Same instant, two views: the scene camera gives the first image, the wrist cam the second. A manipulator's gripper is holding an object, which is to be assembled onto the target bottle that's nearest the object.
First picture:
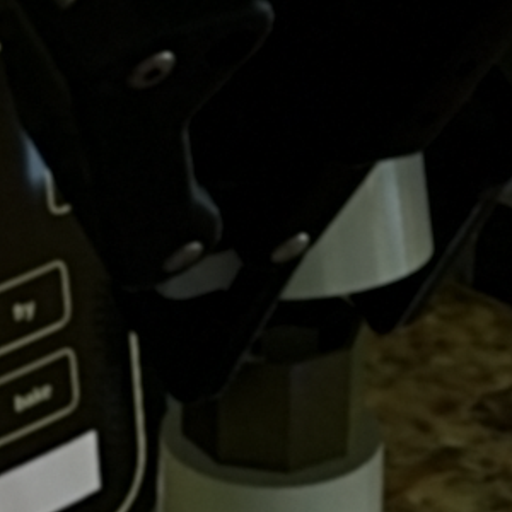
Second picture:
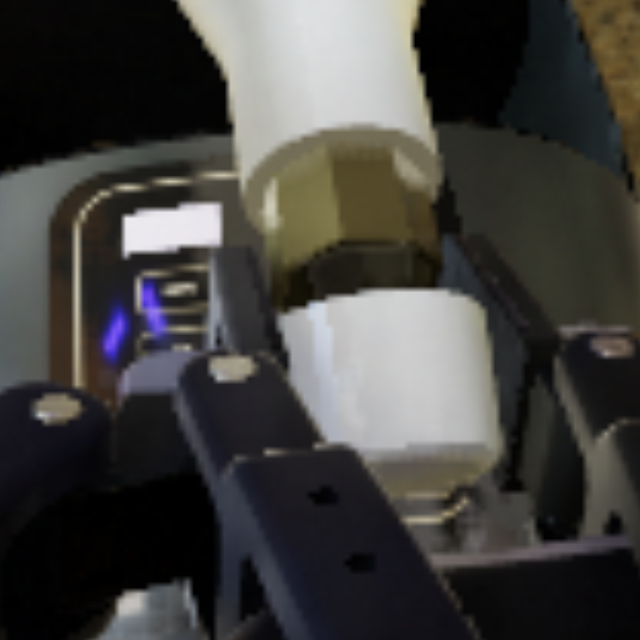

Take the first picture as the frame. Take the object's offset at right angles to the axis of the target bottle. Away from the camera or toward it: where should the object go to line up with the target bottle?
Away from it
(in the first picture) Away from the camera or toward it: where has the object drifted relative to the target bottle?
Toward it
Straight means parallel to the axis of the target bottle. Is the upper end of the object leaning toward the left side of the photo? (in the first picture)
Yes
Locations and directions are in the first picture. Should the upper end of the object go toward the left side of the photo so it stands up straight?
No
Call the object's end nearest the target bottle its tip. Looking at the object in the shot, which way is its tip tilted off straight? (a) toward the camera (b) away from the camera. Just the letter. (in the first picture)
a
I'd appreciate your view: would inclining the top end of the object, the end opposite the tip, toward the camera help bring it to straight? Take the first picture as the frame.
Yes
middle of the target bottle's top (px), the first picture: x=274, y=321
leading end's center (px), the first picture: x=316, y=258
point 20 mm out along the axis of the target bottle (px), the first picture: x=278, y=188
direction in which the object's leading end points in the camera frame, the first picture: [0.12, 0.92, 0.37]
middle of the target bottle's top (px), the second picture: x=359, y=285
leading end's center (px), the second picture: x=370, y=333
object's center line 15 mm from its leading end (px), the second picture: x=383, y=442
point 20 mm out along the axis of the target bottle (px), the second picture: x=377, y=409
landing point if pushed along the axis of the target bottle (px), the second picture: x=357, y=257
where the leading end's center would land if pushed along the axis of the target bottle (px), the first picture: x=313, y=340
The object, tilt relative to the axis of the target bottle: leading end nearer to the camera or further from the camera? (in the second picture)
nearer
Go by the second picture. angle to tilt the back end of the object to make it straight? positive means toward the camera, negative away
+11°
